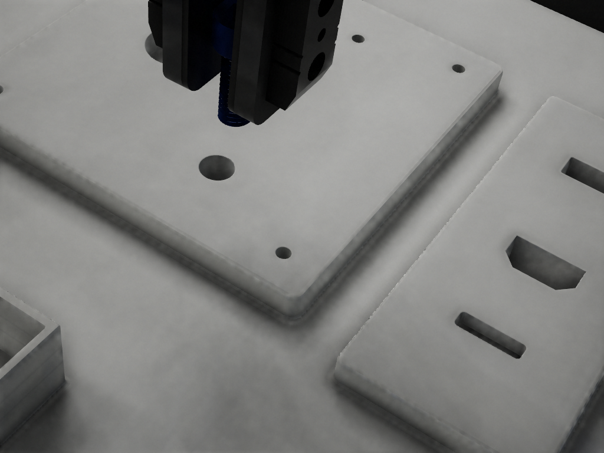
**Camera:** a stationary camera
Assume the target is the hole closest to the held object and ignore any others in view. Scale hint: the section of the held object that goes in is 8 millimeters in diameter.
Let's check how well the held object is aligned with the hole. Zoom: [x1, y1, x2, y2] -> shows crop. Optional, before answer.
[90, 30, 320, 260]
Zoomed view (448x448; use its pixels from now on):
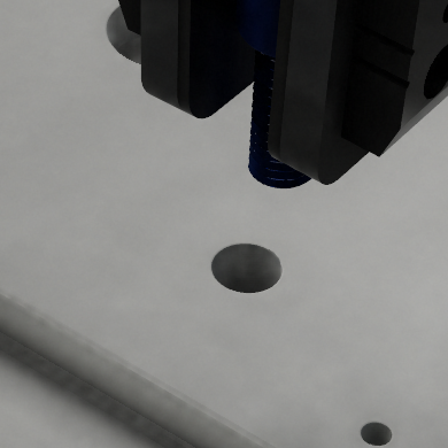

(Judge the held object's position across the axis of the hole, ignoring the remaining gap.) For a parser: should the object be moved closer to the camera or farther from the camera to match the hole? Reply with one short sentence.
It should be moved farther from the camera.

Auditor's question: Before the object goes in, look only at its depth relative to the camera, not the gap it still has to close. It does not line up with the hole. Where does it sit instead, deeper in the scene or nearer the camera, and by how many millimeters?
Nearer the camera, 9.5 mm

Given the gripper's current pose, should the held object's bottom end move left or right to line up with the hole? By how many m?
0.0034 m left

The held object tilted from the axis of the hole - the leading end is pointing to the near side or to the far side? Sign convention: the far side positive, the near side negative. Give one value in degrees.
0
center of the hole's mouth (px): [246, 267]
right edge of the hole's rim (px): [281, 270]
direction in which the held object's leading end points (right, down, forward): [-0.10, 0.69, 0.72]
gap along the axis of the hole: 0.0258 m
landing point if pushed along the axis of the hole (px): [269, 322]
